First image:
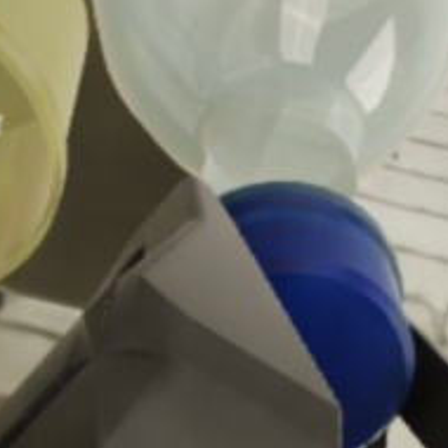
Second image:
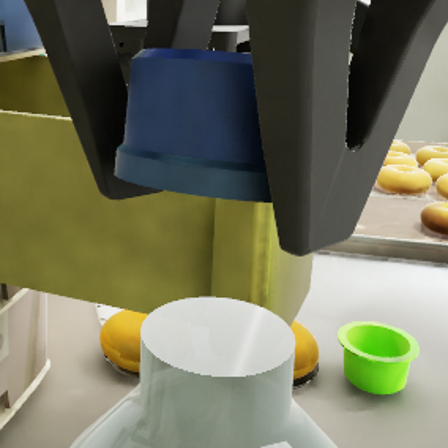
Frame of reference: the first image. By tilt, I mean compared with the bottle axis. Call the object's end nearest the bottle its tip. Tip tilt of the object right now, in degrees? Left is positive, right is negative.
+3°

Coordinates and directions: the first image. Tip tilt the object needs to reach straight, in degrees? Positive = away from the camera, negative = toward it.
-10°
